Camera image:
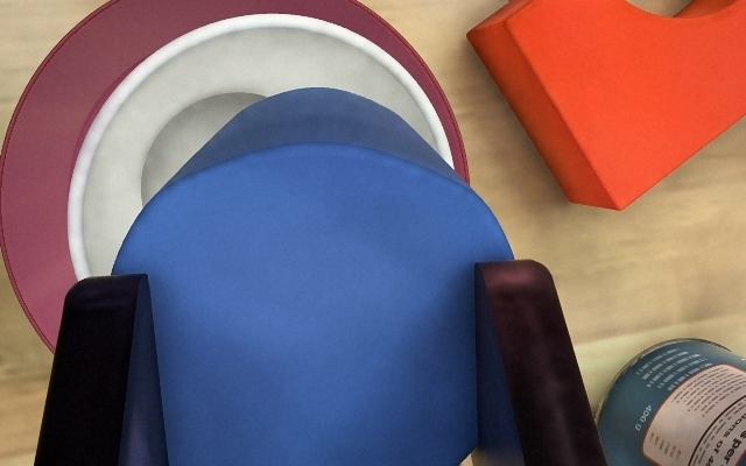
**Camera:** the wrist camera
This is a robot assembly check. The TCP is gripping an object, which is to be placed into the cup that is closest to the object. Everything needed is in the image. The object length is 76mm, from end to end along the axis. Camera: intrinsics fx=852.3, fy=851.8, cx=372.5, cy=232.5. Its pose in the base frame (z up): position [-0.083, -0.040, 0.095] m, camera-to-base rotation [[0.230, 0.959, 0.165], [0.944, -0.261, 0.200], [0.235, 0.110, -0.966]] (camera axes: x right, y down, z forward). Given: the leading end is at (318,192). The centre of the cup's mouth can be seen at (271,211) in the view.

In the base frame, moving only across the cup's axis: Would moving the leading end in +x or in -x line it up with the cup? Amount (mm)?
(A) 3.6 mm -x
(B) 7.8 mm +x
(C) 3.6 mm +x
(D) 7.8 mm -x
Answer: C
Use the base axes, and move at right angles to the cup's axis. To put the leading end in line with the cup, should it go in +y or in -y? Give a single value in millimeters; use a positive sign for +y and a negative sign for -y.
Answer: -7.0
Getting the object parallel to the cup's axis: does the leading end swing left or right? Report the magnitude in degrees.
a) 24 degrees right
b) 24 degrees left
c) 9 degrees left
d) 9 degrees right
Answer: c
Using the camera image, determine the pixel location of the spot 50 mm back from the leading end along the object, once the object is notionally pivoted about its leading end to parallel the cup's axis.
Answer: (388,218)
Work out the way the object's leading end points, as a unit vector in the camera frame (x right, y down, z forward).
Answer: [-0.08, -0.23, 0.97]
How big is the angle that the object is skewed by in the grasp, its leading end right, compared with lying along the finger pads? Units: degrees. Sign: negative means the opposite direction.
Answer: 0
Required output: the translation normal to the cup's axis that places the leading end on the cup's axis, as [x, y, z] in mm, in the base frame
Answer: [3.6, -7.0, 0.0]
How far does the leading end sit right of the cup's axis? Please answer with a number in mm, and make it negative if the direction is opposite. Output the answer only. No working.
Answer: 5.9
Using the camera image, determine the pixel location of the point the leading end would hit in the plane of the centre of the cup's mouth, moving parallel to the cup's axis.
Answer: (300,185)
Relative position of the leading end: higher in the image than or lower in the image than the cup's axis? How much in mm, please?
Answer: Higher, 5.1 mm
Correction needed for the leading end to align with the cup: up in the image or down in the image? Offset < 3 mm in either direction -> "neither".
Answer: Down
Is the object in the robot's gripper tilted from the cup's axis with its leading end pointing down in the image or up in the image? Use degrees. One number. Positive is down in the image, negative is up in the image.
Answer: -7
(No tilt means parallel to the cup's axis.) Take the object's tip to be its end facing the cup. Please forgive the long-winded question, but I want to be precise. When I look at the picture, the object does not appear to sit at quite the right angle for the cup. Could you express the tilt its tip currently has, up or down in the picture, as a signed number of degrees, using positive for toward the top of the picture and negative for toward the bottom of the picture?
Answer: +7°
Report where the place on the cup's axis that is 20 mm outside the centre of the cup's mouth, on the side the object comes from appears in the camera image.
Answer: (284,220)
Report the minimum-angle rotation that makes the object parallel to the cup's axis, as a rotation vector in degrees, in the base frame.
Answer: [-10, -5, 0]
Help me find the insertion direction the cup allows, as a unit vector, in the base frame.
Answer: [0.00, 0.00, -1.00]
